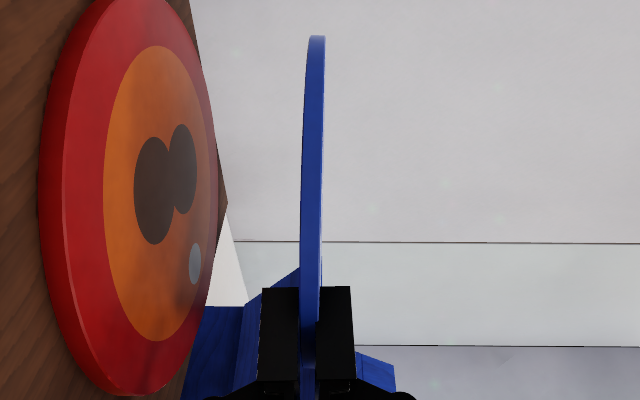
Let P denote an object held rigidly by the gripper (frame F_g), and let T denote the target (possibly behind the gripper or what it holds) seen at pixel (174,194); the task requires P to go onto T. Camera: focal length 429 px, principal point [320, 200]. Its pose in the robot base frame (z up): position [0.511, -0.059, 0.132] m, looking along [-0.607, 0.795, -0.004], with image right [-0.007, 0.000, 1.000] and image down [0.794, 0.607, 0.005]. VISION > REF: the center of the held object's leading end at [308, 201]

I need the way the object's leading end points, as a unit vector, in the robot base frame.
[-0.02, -0.01, -1.00]
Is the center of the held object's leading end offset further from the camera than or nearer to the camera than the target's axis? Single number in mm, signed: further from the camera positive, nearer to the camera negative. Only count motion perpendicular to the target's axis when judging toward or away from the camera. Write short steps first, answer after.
Leading end at [308, 201], target at [174, 194]
Gap along the axis ≈ 33.1 mm
Pushed straight on, it lands at [197, 200]
Its miss has a component of 22.8 px further from the camera
Scale that way ≈ 1.15 px/mm
Offset = 22.8 / 1.15 = 19.8 mm
So: 19.8
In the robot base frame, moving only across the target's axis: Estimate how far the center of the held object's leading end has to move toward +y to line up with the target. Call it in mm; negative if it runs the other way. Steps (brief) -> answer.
Move toward the bottom of the picture ≈ -1.7 mm, along [0.79, 0.61, 0.00]
Move further from the camera ≈ -19.8 mm, along [-0.61, 0.79, 0.00]
y: -1.7 × 0.61 + -19.8 × 0.79 = -16.7 mm
So: -16.7
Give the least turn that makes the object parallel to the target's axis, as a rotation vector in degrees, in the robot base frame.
[0, -1, 0]
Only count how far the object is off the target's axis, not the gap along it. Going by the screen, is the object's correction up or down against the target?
The correction is up on the screen.
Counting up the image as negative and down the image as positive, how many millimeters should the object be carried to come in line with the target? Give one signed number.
-1.7 mm
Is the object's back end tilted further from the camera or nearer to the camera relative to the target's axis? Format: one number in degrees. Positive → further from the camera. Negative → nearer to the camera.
0
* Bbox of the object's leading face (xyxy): [299, 35, 313, 366]
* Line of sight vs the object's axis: 88 degrees
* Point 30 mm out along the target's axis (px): [294, 194]
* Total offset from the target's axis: 19.9 mm
